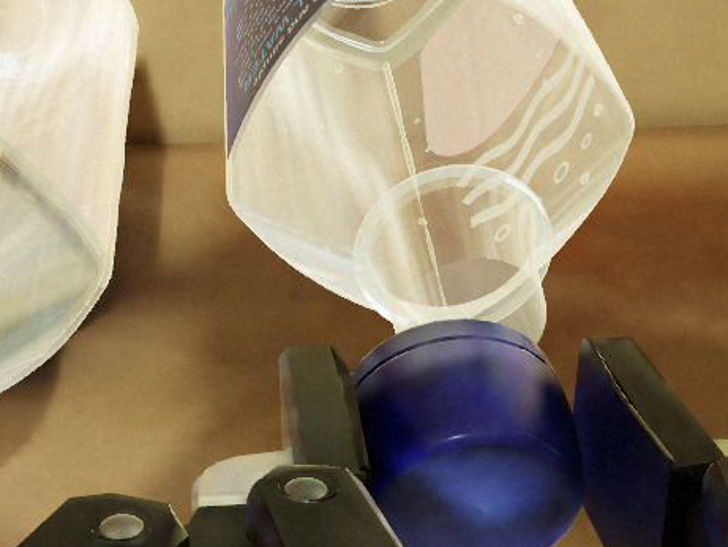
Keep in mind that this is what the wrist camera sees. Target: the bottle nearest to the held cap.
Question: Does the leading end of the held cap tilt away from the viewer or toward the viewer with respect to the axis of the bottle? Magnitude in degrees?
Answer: 4° toward
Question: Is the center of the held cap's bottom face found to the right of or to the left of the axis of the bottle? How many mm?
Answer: 6.0 mm left
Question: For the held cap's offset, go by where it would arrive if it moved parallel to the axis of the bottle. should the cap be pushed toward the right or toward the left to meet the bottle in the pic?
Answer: toward the right
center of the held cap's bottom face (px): (446, 397)
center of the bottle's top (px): (471, 321)
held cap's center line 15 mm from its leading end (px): (464, 475)
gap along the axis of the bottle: 17.8 mm
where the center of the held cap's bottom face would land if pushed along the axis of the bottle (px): (429, 322)
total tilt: 4°
